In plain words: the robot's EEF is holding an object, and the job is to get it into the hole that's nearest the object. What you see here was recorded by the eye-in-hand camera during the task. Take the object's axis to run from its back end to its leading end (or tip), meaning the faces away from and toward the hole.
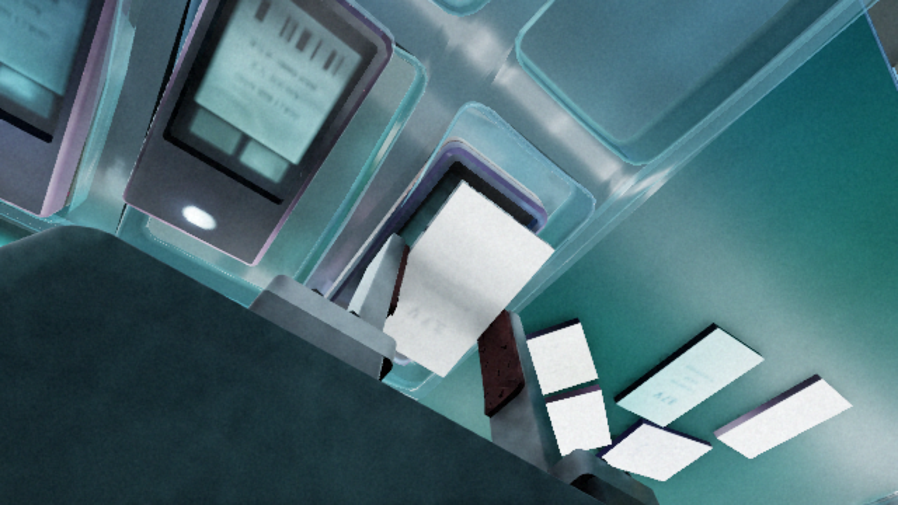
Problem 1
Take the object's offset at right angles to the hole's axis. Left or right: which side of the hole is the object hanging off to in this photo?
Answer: right
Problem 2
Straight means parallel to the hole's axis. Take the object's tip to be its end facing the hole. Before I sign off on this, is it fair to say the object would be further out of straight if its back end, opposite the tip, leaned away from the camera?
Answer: No
